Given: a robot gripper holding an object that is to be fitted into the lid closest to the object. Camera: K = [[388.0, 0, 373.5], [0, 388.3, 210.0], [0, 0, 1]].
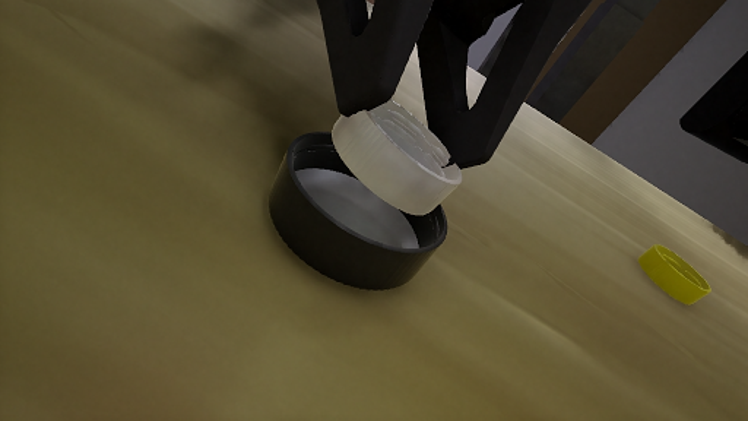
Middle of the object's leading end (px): (382, 168)
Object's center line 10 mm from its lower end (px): (410, 137)
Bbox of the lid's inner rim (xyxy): [292, 133, 443, 248]
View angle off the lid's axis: 61.7°
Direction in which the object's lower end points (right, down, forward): [-0.61, 0.65, 0.44]
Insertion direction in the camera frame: [-0.47, 0.72, 0.52]
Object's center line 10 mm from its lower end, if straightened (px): (404, 134)
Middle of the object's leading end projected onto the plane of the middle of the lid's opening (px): (373, 184)

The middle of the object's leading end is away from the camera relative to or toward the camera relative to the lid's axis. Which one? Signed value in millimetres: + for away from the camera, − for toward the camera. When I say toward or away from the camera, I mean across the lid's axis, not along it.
0.3

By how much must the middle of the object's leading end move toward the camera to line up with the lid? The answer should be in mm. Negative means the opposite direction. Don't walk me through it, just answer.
0.3

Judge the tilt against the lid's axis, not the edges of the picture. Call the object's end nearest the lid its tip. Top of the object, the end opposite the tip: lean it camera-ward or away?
Camera-ward

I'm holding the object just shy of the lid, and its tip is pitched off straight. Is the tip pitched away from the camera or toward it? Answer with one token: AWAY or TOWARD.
TOWARD

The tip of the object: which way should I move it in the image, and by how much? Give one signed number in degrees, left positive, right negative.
-9.3°

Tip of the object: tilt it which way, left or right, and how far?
9.3° to the right
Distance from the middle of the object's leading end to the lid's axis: 0.3 mm
